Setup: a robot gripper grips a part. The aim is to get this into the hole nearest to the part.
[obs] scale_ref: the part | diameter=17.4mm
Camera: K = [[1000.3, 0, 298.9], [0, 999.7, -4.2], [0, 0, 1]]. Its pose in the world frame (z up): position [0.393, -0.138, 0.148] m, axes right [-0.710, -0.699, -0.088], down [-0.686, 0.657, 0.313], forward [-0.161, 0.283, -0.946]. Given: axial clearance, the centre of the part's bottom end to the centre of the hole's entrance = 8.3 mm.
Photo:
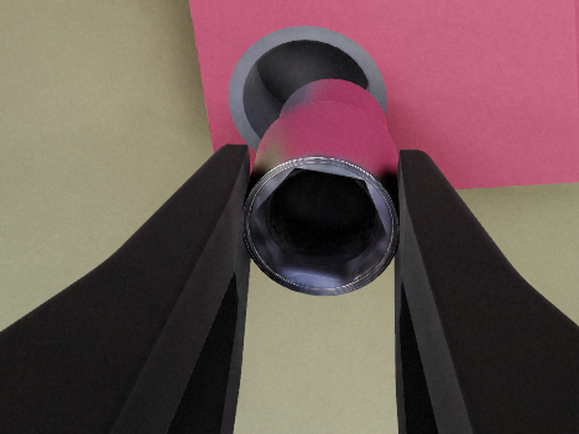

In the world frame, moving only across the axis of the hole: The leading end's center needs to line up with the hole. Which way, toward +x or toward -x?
+x

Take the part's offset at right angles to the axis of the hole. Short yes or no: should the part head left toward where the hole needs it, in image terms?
Yes

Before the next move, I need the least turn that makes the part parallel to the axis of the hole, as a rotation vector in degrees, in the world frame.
[0, 0, 0]

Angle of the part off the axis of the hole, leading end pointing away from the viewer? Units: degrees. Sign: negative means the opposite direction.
0

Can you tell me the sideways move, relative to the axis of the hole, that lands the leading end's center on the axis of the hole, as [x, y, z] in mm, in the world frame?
[2.9, 2.8, 0.0]

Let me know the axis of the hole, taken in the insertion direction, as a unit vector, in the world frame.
[0.00, 0.00, -1.00]

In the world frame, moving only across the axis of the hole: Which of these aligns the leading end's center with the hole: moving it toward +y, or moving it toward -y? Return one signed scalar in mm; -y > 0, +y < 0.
-3
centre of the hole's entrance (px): (307, 100)
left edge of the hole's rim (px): (243, 89)
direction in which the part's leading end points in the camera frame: [0.09, -0.31, 0.95]
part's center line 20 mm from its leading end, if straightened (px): (322, 205)
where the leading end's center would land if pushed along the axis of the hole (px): (335, 102)
